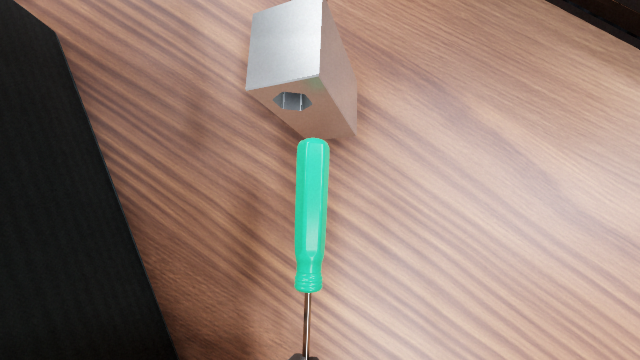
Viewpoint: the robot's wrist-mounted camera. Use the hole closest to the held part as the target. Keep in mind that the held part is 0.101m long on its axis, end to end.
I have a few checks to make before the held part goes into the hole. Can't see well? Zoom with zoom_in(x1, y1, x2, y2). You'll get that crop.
zoom_in(180, 40, 380, 240)
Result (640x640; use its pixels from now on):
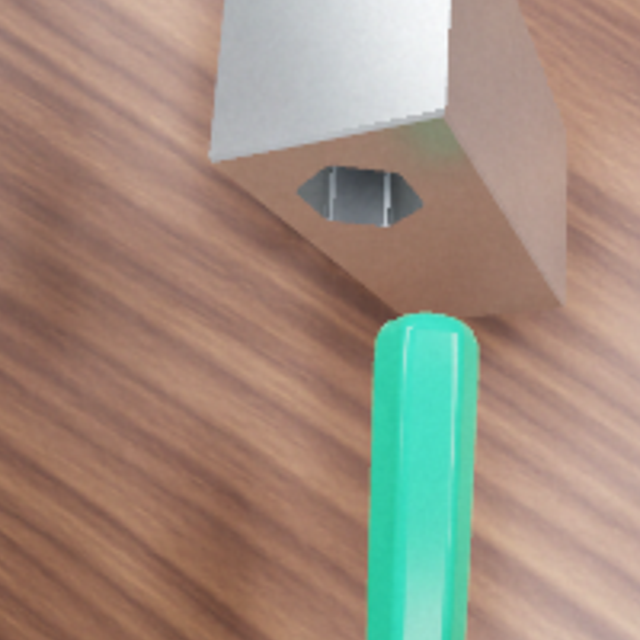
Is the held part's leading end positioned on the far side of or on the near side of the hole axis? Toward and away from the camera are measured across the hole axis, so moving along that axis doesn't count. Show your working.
Leading end at (428, 318), hole at (360, 198)
Gap along the axis ≈ 13.0 mm
Pushed straight in, it lands at (433, 211)
Its miss has a component of 7.8 px to the far side
Scale that way ≈ 4.24 px/mm
Offset = 7.8 / 4.24 = 1.8 mm
=> Far side
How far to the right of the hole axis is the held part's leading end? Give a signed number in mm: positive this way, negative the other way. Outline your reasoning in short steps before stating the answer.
Leading end at (428, 318), hole at (360, 198)
Gap along the axis ≈ 13.0 mm
Pushed straight in, it lands at (433, 211)
Its miss has a component of 72.9 px right
Scale that way ≈ 8.8 px/mm
Offset = 72.9 / 8.8 = 8.3 mm
=> 8.3
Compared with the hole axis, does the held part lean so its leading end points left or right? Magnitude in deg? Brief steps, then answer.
Leading end at (428, 318)
30 mm back along its center line: (417, 588)
If it were straight, that would be at (416, 589)
The difference has a component of 2.0 px right
At about 9.34 px/mm, that's 2.0 / 9.34 = 0.2 mm
Its tail end leans asin(0.2 / 30) = 0° that way
=> 0°
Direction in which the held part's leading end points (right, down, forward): [0.03, -0.99, 0.13]
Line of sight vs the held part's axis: 73°
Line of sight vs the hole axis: 62°
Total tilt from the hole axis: 3°
